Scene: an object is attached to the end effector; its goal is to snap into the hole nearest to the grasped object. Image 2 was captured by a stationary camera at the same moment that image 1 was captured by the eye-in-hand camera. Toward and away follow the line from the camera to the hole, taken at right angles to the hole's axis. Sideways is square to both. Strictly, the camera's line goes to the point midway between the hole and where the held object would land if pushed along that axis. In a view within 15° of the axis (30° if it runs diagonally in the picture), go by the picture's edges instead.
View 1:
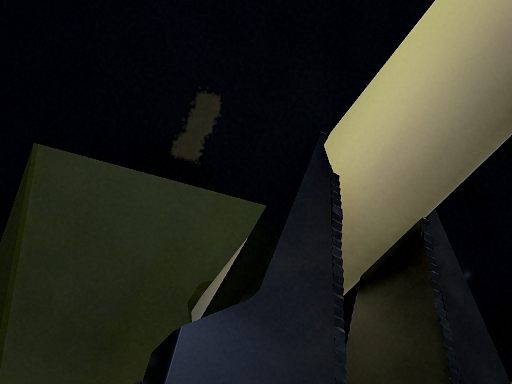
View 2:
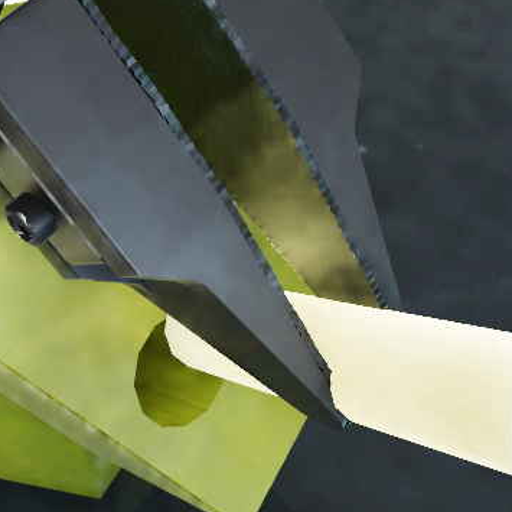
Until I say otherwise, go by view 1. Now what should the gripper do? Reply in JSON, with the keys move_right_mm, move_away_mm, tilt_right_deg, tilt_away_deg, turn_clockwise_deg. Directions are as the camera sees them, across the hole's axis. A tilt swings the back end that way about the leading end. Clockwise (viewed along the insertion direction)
{"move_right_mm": 0.3, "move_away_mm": 9.5, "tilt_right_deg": -4, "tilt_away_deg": 4, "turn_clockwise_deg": 0}
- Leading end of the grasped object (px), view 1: [234, 330]
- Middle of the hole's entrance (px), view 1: [242, 324]
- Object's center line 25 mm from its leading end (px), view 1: [331, 224]
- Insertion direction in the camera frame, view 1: [-0.45, 0.72, 0.53]
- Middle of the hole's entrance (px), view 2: [182, 369]
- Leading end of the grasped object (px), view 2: [203, 322]
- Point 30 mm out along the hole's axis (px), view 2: [324, 418]
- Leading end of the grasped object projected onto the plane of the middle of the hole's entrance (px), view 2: [173, 313]
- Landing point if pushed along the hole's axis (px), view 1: [214, 358]
